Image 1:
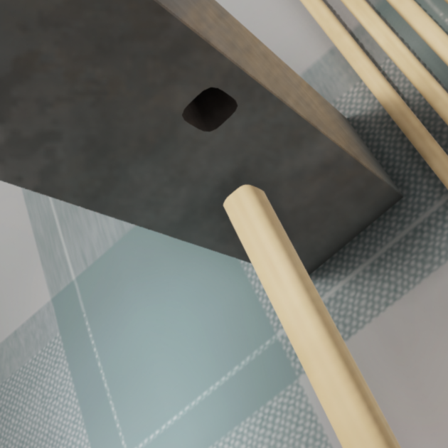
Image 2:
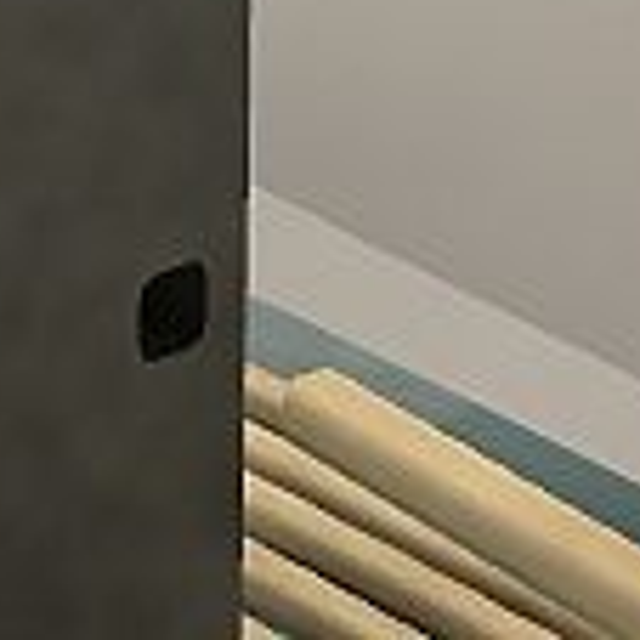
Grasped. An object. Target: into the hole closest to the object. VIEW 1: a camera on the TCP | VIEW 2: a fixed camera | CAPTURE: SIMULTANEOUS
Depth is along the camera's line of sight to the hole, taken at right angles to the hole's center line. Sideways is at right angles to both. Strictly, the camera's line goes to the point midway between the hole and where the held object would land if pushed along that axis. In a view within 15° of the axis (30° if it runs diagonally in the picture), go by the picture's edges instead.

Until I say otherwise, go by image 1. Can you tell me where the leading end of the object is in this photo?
(242, 196)
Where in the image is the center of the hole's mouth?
(210, 110)
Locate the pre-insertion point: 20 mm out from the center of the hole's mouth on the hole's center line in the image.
(258, 195)
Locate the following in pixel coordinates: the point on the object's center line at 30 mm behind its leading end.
(332, 370)
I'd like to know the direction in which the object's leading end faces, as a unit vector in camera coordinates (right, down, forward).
[-0.48, -0.76, 0.44]
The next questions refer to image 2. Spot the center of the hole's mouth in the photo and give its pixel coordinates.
(173, 311)
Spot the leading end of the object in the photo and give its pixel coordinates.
(304, 402)
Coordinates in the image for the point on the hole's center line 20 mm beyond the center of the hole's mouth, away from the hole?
(349, 395)
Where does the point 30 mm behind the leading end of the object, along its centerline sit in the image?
(598, 576)
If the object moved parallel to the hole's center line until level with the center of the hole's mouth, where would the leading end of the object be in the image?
(151, 327)
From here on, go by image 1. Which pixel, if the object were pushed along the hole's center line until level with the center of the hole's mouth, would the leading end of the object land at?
(202, 122)
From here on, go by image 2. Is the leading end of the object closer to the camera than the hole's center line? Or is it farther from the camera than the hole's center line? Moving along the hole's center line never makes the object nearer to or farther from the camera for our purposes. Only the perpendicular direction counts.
closer
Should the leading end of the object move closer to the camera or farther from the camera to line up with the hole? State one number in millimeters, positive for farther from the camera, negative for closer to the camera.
1.7
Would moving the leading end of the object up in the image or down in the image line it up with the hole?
up
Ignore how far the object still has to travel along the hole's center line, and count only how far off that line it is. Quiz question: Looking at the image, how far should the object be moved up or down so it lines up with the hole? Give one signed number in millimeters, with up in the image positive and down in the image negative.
+2.0 mm
